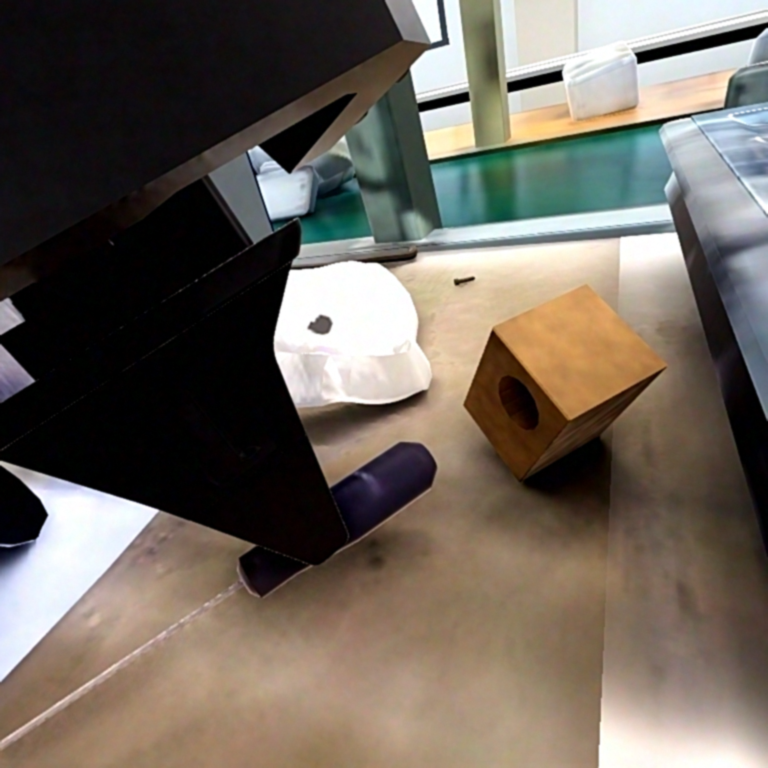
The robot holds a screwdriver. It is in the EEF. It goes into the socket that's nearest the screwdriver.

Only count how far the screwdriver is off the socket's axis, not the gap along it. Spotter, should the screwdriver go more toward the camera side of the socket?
Yes
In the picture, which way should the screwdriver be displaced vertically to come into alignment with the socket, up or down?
Up
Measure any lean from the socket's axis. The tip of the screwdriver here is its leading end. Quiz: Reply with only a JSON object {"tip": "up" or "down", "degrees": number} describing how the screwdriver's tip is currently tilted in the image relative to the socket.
{"tip": "up", "degrees": 6.2}
